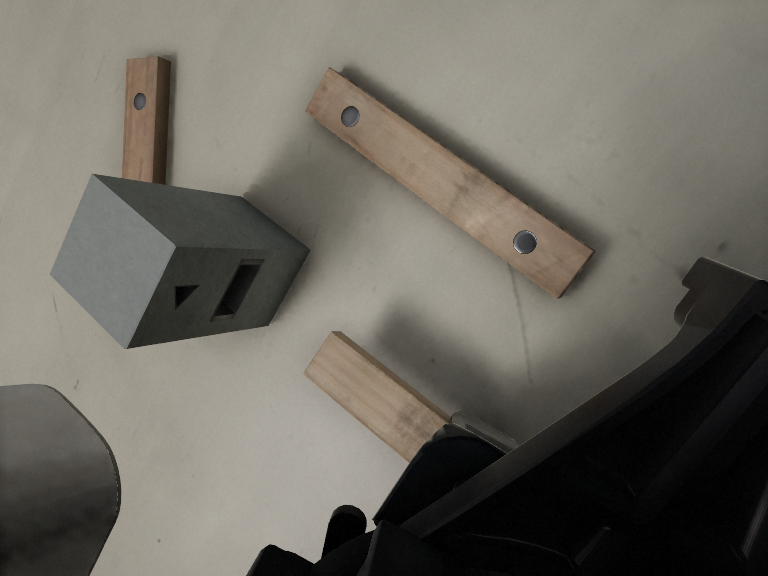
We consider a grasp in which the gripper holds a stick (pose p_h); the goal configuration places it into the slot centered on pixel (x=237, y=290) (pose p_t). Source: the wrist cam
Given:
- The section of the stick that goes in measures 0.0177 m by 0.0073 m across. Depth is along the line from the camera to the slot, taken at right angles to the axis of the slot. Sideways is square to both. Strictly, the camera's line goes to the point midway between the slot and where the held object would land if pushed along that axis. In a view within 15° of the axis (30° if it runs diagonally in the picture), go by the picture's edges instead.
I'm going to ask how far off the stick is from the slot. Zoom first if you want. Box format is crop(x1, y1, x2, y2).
crop(170, 220, 460, 510)
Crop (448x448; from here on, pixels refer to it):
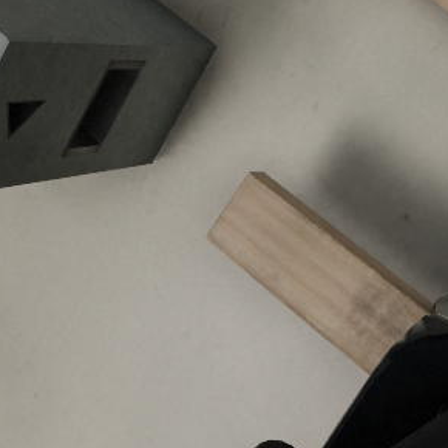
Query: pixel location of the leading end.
[233, 204]
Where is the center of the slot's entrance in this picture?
[104, 108]
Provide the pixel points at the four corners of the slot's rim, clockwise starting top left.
[109, 68], [139, 68], [98, 145], [67, 148]
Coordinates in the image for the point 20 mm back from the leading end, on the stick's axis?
[304, 261]
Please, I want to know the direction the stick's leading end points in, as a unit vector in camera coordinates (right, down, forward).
[-0.77, -0.55, 0.33]
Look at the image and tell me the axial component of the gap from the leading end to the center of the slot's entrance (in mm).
33.1 mm
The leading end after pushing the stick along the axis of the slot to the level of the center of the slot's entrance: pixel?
[128, 115]
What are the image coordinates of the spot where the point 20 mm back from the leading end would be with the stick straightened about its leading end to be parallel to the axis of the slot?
[302, 262]
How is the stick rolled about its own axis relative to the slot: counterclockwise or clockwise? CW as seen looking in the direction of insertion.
clockwise
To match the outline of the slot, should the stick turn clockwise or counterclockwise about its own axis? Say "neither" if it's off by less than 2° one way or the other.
counterclockwise
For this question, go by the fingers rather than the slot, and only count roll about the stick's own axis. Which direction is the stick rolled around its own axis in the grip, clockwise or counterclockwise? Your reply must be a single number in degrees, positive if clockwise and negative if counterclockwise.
7
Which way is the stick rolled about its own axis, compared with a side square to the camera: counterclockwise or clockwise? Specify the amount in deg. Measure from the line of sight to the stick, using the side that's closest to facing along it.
counterclockwise, 17°
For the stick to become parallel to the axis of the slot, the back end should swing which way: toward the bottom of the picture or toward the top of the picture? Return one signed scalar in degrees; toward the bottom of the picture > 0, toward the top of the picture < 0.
1
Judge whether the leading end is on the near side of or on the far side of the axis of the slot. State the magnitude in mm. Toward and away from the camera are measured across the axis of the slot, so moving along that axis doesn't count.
far side, 9.9 mm
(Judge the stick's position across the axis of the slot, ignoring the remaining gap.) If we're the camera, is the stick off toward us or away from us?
away from us
